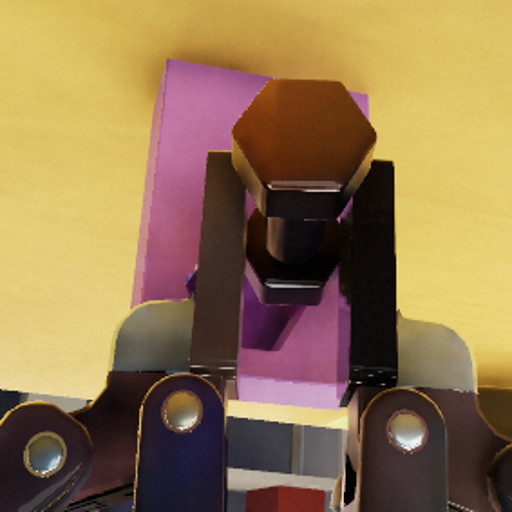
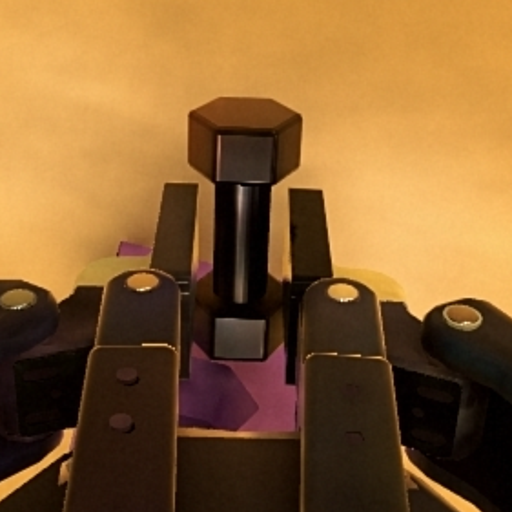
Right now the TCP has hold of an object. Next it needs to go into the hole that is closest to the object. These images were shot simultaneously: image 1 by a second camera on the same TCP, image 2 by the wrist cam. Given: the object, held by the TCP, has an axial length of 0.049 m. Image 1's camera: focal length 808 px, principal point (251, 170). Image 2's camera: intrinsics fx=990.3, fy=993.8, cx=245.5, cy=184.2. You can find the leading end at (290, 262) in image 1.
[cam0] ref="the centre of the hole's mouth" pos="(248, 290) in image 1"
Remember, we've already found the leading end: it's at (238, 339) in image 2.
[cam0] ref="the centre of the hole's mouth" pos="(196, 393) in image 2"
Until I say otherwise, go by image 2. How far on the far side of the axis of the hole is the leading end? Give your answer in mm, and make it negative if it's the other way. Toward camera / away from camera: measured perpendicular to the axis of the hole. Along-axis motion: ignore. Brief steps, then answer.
Image 2: leading end at (238, 339), hole at (196, 393)
Image 1: leading end at (290, 262), hole at (248, 290)
Let g be the gap along the axis, d the offset away from image 2's camera, and s the offset to the right in image 2
s ≈ 4.6 mm
In image 2 it looks 12.8 mm out along the axis: 0.8 g + 0.6 d - 0.01 s = 12.8
In image 1 it looks 9.5 mm out along the axis: 0.39 g + 0.84 d + 0.38 s = 9.5
Solving: g = 14.0 mm, d = 2.7 mm
So: +2.7
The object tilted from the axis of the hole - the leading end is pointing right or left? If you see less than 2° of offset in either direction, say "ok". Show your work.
Leading end at (238, 339)
30 mm back along its center line: (242, 206)
If it were straight, that would be at (281, 214)
The difference has a component of 39.4 px left
At about 5.2 px/mm, that's 39.4 / 5.2 = 7.6 mm
Its tail end leans asin(7.6 / 30) = 15° that way, so its leading end points right
So: Right
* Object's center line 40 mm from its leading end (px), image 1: (301, 161)
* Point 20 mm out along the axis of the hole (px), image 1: (274, 258)
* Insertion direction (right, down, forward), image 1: [-0.25, 0.43, 0.87]
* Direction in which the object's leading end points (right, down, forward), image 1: [0.00, 0.49, 0.87]
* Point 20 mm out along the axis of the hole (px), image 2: (222, 314)
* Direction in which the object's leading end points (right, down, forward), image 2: [-0.03, 0.92, 0.40]
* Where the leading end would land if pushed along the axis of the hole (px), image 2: (219, 392)
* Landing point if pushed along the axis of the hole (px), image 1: (272, 284)
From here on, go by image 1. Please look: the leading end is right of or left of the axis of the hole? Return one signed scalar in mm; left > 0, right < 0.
-5.1
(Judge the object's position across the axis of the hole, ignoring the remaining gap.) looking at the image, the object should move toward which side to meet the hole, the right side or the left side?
the left side
